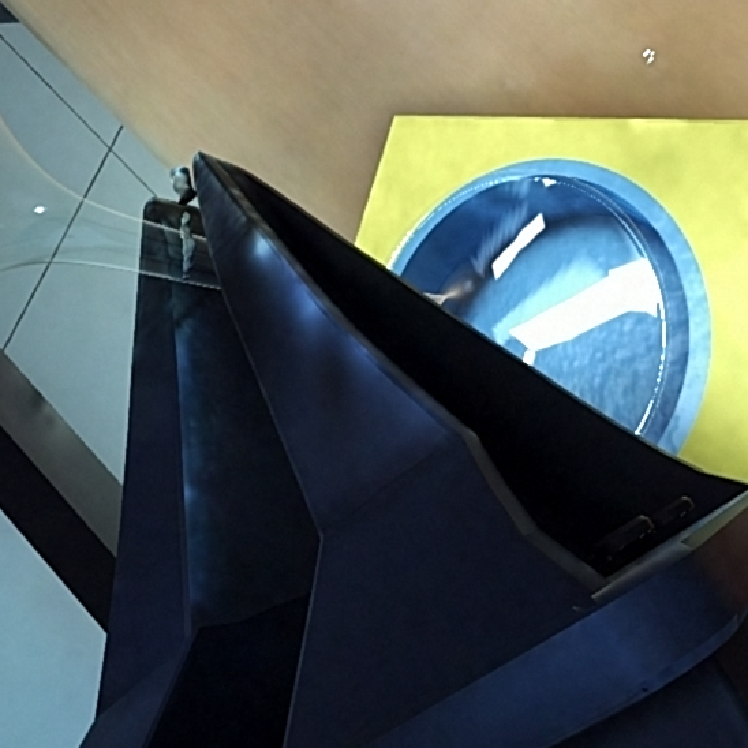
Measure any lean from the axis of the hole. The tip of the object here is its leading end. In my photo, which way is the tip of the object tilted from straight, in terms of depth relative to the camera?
Away from the camera

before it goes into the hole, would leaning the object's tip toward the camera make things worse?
no

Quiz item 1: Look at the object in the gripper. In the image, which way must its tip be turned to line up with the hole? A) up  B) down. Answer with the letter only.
B

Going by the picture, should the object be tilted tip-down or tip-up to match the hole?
tip-down

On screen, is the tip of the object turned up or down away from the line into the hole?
up
